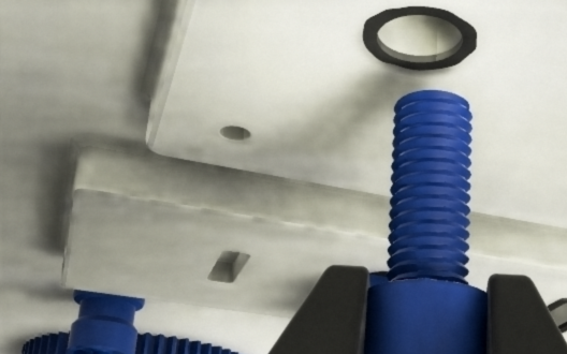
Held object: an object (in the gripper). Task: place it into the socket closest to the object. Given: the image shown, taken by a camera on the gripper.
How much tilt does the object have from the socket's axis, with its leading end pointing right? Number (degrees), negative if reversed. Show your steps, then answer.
Leading end at (433, 107)
20 mm back along its center line: (427, 292)
If it were straight, that would be at (428, 289)
The difference has a component of 0.8 px left
At about 10.23 px/mm, that's 0.8 / 10.23 = 0.1 mm
Its tail end leans asin(0.1 / 20) = 0° that way
Final answer: 0
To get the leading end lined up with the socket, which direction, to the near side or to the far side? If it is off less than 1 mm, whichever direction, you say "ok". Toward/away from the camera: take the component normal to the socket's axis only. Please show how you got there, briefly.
Leading end at (433, 107), socket at (419, 39)
Gap along the axis ≈ 5.8 mm
Pushed straight in, it lands at (434, 59)
Its miss has a component of 19.1 px to the far side
Scale that way ≈ 5.2 px/mm
Offset = 19.1 / 5.2 = 3.7 mm
Final answer: Near side
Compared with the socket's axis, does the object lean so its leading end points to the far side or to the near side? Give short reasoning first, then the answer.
Leading end at (433, 107)
20 mm back along its center line: (427, 292)
If it were straight, that would be at (428, 289)
The difference has a component of 3.6 px to the far side
At about 3.22 px/mm, that's 3.6 / 3.22 = 1.1 mm
Its tail end leans asin(1.1 / 20) = 3° that way, so its leading end points to the near side
Final answer: Near side
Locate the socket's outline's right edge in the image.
(462, 40)
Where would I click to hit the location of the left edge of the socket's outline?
(376, 38)
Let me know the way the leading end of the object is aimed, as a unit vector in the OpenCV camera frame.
[0.04, -0.96, 0.29]
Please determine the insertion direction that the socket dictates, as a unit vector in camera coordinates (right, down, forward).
[0.03, -0.94, 0.35]
